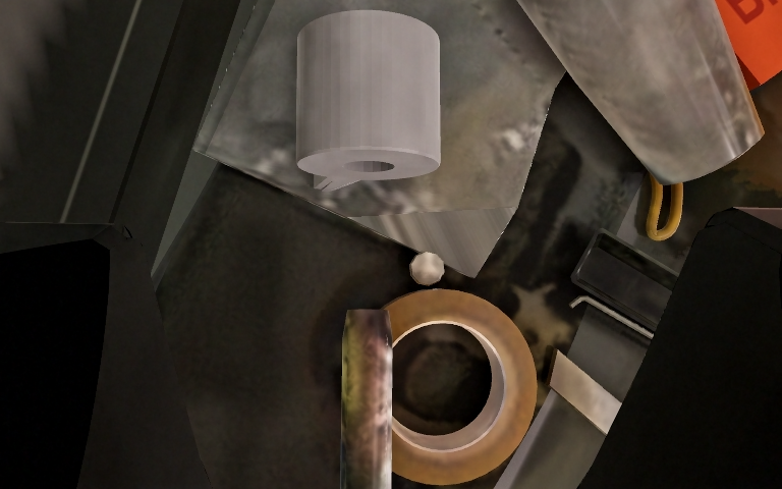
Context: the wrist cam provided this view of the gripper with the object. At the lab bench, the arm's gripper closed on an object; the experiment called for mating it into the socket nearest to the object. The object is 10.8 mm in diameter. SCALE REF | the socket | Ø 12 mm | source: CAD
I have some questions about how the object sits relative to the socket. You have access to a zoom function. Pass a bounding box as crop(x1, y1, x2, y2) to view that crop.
crop(160, 70, 560, 470)
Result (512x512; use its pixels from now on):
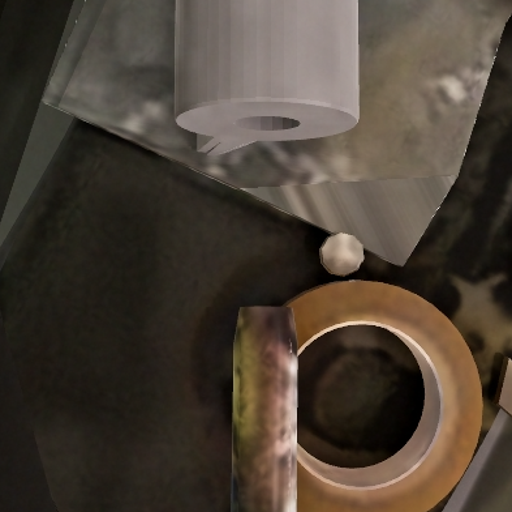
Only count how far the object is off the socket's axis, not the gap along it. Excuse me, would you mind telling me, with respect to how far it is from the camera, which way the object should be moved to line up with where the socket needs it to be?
Farther from the camera
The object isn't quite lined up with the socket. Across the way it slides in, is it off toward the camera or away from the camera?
toward
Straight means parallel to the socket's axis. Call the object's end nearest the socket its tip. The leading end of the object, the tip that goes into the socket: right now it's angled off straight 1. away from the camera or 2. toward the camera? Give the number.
1
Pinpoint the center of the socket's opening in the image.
(267, 123)
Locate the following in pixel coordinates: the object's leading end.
(266, 307)
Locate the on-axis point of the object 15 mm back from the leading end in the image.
(265, 398)
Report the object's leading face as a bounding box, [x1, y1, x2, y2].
[238, 306, 293, 309]
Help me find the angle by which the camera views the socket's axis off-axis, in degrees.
78°
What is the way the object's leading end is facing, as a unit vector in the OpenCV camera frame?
[0.01, -0.99, 0.17]
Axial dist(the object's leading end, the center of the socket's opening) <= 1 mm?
no
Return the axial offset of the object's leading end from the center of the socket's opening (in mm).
32 mm
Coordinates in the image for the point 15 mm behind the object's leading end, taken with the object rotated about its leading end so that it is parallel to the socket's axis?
(266, 397)
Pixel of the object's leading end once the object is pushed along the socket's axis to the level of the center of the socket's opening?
(266, 120)
